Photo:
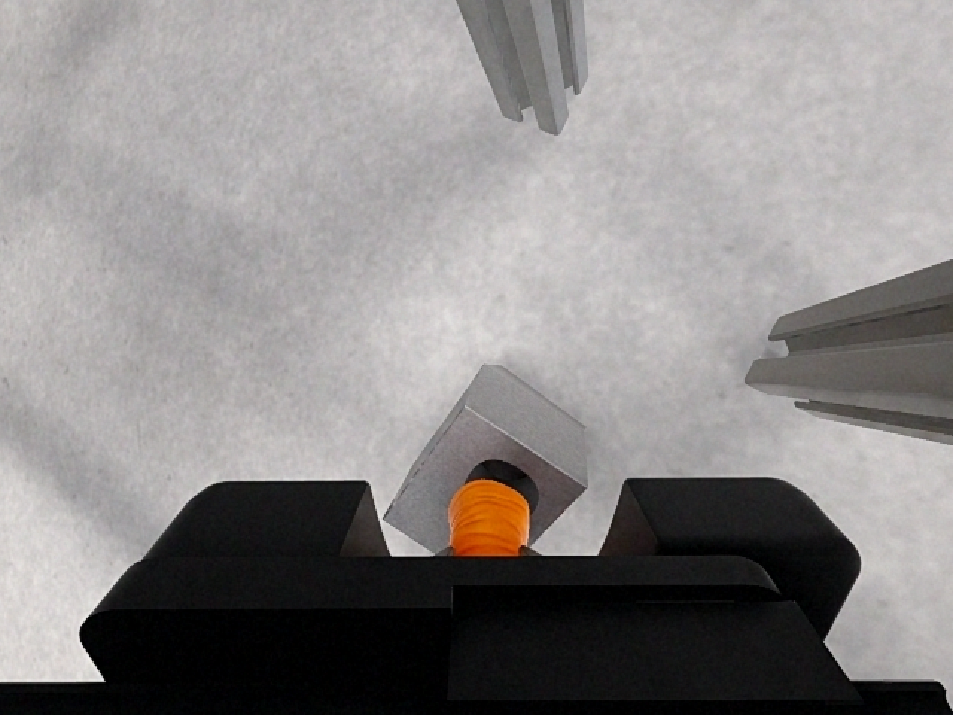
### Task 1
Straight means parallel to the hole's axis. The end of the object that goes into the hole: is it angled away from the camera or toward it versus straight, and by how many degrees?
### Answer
Toward the camera, 4°
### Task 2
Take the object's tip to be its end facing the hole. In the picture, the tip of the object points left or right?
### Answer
left
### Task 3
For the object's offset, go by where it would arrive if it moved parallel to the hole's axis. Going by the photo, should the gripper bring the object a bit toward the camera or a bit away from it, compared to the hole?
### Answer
A bit away from the camera, 3.3 mm.
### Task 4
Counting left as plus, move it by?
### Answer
-3.2 mm
